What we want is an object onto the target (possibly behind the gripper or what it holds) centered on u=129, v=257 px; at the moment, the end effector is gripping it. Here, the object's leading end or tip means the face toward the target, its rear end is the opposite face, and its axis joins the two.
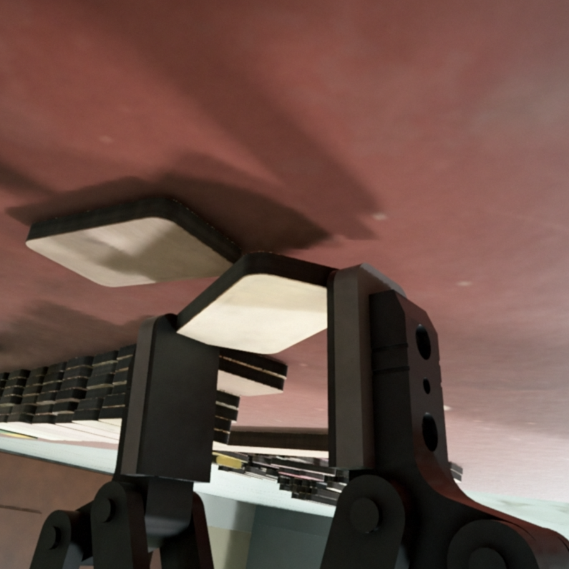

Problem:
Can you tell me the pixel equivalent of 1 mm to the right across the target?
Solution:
4.3

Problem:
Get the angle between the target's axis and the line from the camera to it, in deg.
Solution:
69°

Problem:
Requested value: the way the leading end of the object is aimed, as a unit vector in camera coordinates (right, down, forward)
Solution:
[0.05, -0.92, 0.39]

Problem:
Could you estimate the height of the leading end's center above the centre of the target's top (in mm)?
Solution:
5 mm

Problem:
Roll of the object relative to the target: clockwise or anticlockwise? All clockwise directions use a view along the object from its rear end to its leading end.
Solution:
Anticlockwise

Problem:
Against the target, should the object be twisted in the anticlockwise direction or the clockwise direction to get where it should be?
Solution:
clockwise

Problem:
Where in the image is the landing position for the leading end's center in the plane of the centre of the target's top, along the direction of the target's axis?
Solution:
(268, 280)

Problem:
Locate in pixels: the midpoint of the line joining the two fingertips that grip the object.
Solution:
(264, 324)

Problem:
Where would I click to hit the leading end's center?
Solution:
(264, 300)

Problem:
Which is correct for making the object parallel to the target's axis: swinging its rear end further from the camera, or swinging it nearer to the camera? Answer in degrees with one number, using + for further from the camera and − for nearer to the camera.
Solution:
3

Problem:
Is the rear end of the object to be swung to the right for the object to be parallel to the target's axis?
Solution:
No

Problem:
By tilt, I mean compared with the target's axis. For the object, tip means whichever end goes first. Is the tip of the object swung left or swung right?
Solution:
It's swung left.

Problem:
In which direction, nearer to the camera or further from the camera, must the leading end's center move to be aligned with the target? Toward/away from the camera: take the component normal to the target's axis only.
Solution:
Further

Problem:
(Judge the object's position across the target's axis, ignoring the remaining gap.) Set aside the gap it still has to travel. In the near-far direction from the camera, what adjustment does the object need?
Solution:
Move it farther from the camera.

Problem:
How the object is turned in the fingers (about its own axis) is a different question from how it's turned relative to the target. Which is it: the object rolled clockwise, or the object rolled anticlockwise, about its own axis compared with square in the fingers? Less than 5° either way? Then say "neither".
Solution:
Anticlockwise

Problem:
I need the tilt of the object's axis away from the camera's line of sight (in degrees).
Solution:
69°
